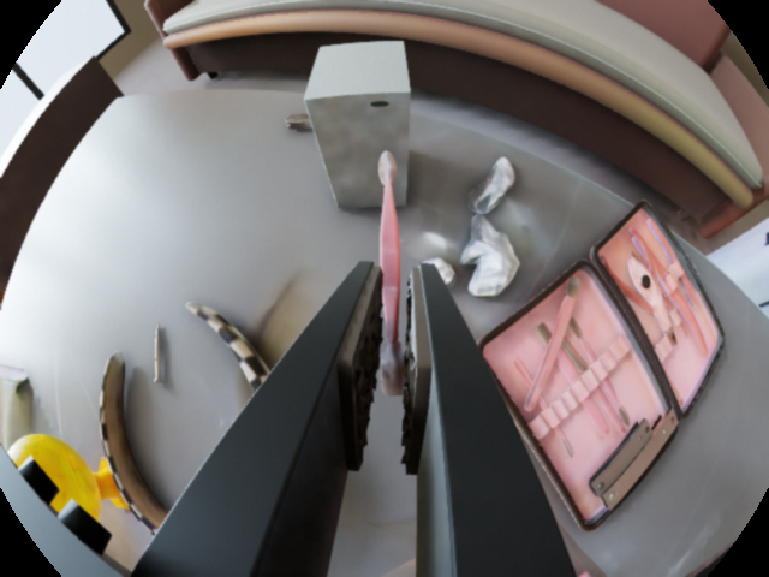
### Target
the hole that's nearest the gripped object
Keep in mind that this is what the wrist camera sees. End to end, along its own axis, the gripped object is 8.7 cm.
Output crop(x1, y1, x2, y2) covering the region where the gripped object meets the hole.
crop(320, 70, 480, 230)
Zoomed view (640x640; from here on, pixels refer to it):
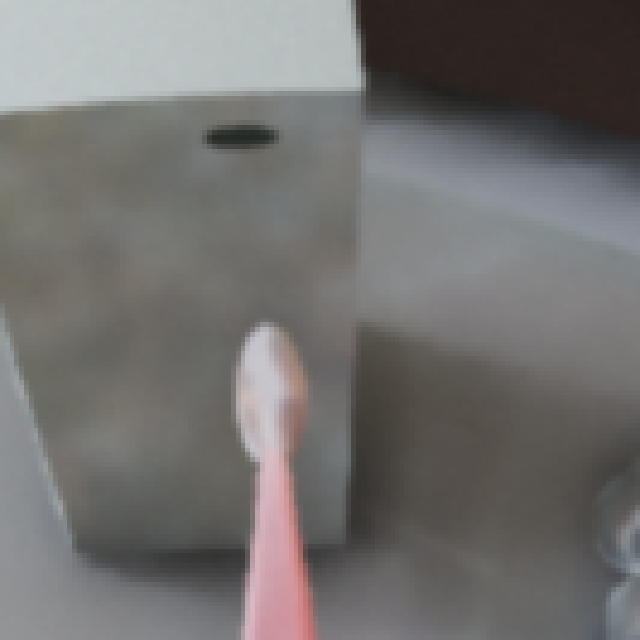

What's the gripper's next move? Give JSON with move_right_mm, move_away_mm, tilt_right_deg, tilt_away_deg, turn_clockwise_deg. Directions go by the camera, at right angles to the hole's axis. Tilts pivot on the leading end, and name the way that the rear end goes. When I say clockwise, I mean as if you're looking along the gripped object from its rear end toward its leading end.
{"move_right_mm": -2.3, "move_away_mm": -6.8, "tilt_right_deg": -1, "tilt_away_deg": 0, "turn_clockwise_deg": 0}
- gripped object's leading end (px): (267, 331)
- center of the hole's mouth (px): (241, 137)
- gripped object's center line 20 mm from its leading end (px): (274, 492)
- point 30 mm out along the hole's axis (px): (242, 334)
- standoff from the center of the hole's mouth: 23 mm
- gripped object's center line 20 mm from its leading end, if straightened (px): (271, 493)
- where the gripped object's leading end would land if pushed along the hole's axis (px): (264, 184)
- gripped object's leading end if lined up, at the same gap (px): (242, 283)
